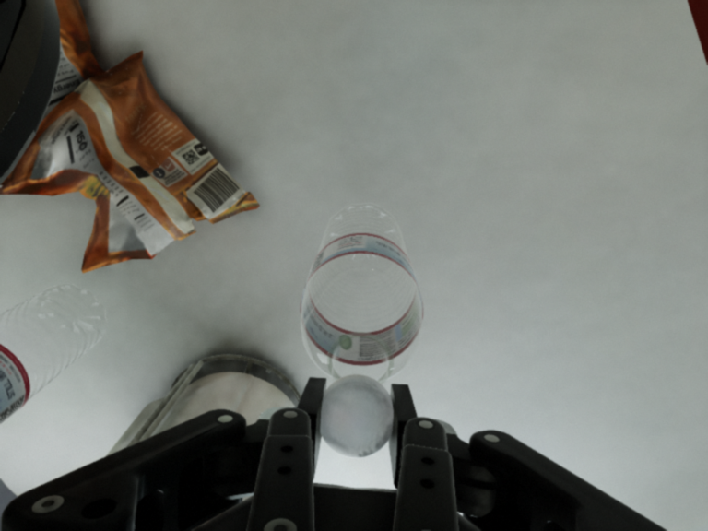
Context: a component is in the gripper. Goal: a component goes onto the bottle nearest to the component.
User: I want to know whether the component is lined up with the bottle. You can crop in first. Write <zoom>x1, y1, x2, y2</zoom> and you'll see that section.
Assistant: <zoom>280, 320, 460, 500</zoom>
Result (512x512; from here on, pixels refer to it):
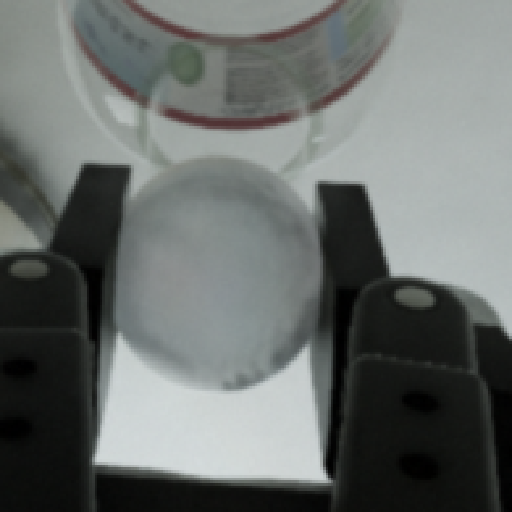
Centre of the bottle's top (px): [225, 160]
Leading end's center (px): [217, 259]
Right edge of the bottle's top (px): [307, 166]
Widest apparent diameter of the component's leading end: 211 px
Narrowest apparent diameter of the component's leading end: 207 px
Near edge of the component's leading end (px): [223, 154]
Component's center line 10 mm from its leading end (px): [215, 285]
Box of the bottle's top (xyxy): [145, 88, 307, 228]
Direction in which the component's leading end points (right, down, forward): [0.03, 0.01, 1.00]
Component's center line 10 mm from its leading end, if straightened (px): [213, 310]
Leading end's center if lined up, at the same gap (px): [223, 196]
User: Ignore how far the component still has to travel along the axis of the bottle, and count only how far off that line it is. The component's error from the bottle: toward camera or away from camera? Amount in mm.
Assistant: Away from camera, 10.0 mm.
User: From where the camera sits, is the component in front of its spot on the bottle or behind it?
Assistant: behind
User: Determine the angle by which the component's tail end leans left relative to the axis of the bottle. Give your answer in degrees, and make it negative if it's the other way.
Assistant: 0
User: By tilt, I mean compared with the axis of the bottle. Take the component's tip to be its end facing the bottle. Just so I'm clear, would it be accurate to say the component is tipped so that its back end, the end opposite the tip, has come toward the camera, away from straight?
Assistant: Yes
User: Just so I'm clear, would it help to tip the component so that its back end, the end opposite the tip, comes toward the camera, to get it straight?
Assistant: No
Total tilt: 20°
